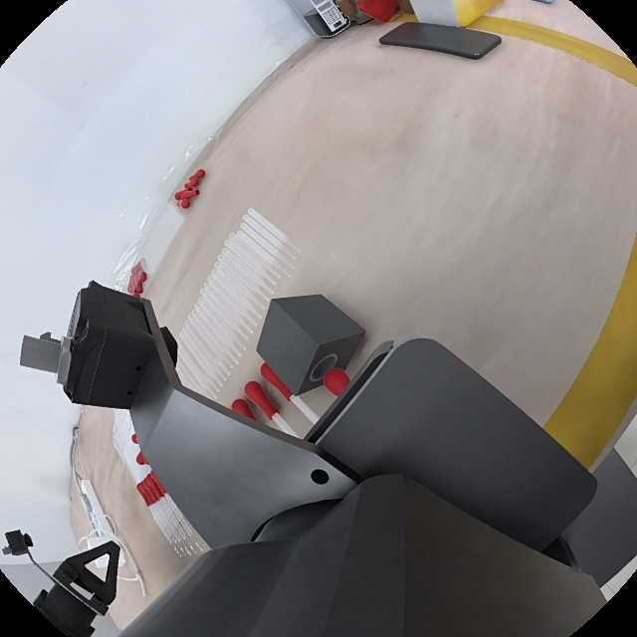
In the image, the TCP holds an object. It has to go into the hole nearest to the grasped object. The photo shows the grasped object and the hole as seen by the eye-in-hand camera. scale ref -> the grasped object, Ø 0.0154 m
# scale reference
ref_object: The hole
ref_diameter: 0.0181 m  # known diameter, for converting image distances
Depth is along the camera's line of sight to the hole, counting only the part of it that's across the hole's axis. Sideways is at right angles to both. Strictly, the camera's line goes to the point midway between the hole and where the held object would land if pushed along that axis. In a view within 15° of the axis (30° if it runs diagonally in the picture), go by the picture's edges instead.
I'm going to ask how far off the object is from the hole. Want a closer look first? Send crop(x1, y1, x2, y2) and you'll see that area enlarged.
crop(260, 310, 360, 410)
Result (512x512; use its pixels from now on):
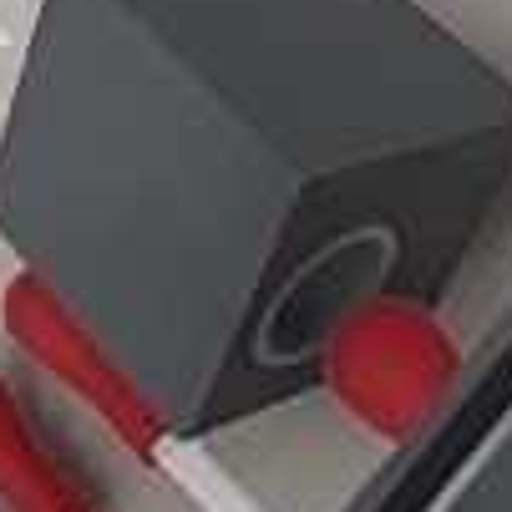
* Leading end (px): (347, 320)
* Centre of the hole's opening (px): (326, 297)
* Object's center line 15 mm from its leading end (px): (427, 400)
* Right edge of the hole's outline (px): (381, 242)
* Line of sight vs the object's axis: 62°

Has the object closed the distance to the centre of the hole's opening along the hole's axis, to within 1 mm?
Yes
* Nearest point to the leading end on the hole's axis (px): (332, 303)
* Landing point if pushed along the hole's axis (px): (342, 315)

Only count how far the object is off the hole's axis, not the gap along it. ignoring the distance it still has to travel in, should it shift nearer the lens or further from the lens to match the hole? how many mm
nearer the lens, 7 mm

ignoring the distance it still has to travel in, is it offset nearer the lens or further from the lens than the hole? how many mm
further from the lens, 7 mm

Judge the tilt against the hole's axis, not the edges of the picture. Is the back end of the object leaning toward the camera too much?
Yes

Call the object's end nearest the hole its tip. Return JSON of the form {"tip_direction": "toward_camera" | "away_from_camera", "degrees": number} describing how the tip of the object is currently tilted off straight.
{"tip_direction": "away_from_camera", "degrees": 6}
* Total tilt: 6°
